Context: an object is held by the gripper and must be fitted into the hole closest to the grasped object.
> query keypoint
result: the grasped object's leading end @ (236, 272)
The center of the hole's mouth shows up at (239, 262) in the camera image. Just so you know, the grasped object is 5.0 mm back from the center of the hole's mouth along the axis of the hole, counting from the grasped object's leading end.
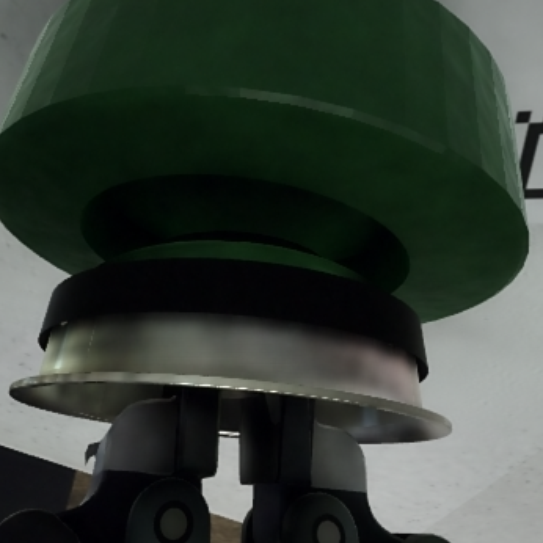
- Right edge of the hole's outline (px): (399, 287)
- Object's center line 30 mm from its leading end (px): (226, 413)
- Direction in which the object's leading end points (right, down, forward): [0.08, -0.88, 0.46]
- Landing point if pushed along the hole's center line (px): (239, 252)
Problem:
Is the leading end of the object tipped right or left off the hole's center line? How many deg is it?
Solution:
Left, 4°
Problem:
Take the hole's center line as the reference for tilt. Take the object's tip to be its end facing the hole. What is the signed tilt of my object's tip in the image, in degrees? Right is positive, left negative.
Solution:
-4°
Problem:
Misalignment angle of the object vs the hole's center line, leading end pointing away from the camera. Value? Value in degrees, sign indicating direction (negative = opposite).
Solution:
1
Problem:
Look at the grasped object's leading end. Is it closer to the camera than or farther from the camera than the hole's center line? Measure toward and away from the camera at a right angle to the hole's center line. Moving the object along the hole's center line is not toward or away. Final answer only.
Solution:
Closer
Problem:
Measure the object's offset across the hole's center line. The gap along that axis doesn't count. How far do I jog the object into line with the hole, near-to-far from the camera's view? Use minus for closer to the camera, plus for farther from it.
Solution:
+6 mm
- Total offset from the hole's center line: 6 mm
